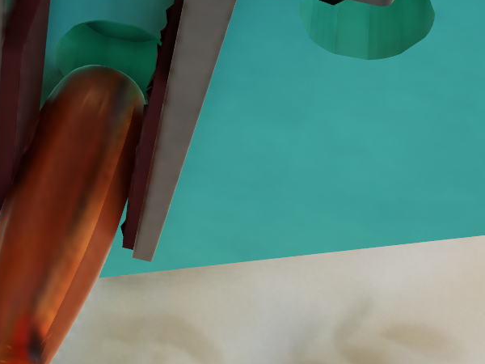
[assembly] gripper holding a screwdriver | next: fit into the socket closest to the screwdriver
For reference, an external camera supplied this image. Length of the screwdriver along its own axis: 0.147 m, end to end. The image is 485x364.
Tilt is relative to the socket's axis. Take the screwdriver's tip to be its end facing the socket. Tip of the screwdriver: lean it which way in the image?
Left

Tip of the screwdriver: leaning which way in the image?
Right

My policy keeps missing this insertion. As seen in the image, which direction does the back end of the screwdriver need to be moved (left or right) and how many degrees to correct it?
Right, 6 degrees

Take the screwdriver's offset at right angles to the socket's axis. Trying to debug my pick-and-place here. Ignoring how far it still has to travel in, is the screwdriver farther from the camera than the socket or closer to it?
Farther

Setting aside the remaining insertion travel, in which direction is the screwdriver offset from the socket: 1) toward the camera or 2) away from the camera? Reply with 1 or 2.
2

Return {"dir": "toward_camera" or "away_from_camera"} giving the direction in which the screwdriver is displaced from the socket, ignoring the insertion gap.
{"dir": "away_from_camera"}

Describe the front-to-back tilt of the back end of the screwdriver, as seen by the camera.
Leaning away from the camera
